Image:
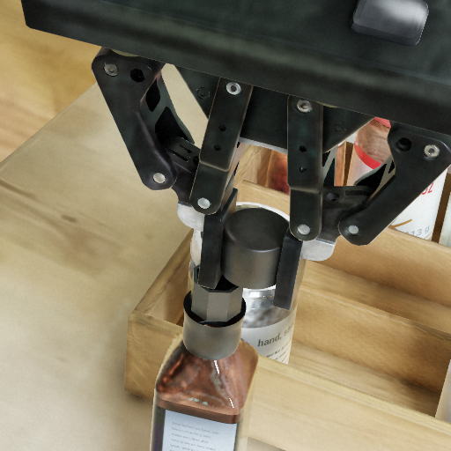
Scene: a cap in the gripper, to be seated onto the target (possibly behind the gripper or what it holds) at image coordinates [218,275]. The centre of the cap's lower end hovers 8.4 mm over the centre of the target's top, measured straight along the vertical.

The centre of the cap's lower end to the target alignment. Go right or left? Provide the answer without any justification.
left
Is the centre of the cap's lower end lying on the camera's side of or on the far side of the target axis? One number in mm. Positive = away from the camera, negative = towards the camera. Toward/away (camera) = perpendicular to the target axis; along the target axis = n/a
-2.2
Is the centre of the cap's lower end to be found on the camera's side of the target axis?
yes
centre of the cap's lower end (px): [252, 267]
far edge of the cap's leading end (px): [254, 246]
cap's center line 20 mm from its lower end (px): [257, 228]
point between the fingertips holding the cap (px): [250, 283]
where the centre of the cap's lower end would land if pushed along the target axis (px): [250, 283]
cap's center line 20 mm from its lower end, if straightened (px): [257, 229]
